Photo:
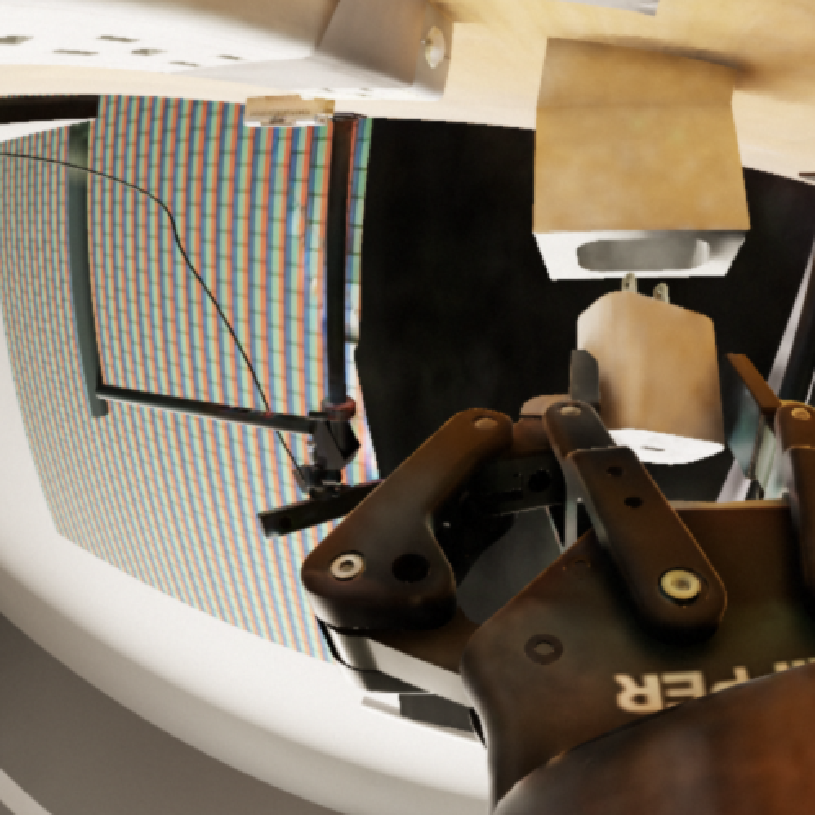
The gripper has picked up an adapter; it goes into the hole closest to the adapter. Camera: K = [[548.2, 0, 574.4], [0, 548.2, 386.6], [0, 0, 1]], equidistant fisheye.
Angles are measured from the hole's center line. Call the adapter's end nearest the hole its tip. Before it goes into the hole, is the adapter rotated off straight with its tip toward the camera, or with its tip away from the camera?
It's rotated with its tip away from the camera.
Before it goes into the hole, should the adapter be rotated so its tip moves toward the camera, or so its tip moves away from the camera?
It should be rotated so its tip moves toward the camera.
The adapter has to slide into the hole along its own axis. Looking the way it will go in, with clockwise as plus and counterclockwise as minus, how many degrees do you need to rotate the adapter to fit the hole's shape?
-33°
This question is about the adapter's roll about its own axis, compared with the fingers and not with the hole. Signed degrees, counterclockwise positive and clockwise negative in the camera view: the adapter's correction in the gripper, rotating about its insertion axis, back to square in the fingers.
26°
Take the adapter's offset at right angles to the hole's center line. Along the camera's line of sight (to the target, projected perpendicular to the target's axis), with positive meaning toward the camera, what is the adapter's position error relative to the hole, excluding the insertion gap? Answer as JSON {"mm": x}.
{"mm": -6.4}
